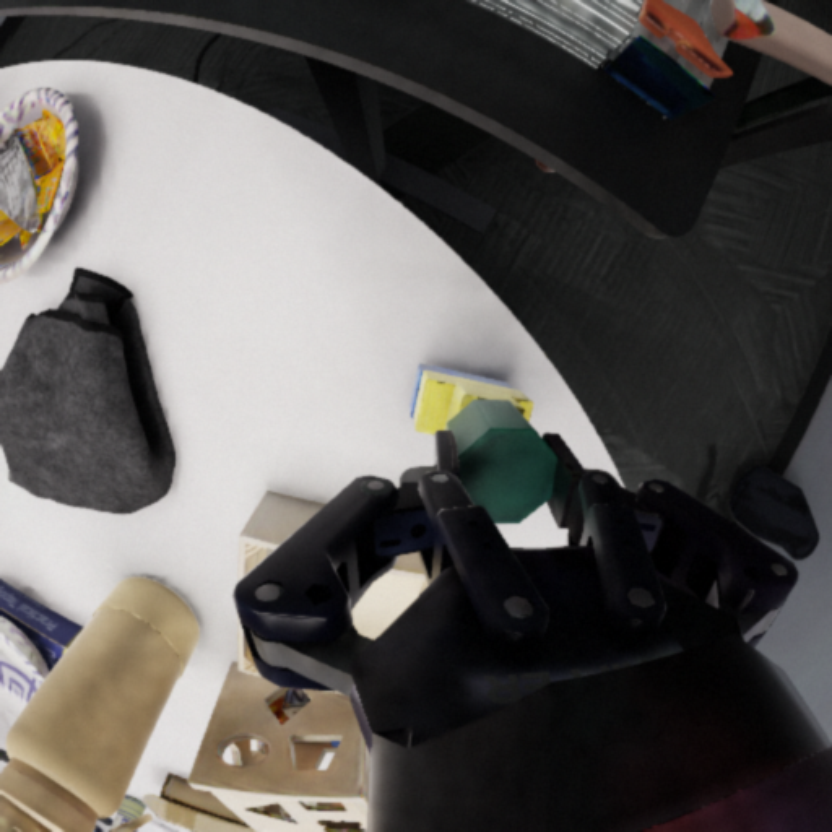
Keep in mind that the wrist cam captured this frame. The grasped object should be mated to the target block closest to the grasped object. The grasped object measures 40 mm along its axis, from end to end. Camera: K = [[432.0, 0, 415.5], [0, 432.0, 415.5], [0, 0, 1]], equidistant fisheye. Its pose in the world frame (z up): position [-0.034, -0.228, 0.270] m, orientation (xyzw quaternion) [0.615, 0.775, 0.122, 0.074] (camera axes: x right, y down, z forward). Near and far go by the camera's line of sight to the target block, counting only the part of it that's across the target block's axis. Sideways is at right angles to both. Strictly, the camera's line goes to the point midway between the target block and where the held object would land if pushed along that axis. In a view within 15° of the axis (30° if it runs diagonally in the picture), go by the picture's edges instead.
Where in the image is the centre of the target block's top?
(486, 431)
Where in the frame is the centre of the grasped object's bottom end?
(487, 440)
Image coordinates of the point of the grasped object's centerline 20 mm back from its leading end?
(495, 457)
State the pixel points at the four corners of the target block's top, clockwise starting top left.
(463, 393), (526, 408), (508, 467), (446, 454)
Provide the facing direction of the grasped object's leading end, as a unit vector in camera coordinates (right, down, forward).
[-0.01, -0.28, 0.96]
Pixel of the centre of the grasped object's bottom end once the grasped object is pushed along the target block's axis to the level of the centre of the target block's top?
(482, 432)
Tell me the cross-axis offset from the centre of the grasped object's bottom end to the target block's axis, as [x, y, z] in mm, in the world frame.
[-0.8, 1.8, 0.0]
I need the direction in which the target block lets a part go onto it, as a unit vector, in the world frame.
[0.00, 0.00, -1.00]
